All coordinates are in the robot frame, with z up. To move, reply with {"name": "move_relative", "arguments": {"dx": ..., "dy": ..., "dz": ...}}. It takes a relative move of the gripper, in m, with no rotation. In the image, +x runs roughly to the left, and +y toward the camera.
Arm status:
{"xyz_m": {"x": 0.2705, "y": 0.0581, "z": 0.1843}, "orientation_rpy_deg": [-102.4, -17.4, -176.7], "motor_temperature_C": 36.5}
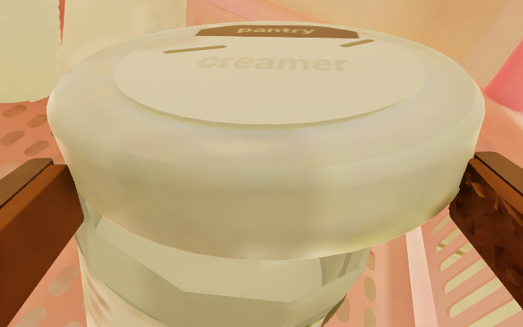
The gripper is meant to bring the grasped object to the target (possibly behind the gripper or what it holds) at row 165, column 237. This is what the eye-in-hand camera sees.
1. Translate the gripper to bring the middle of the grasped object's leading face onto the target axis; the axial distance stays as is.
{"name": "move_relative", "arguments": {"dx": 0.0041, "dy": 0.0006, "dz": 0.0000}}
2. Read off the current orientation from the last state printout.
[-102.4, -17.4, -176.7]
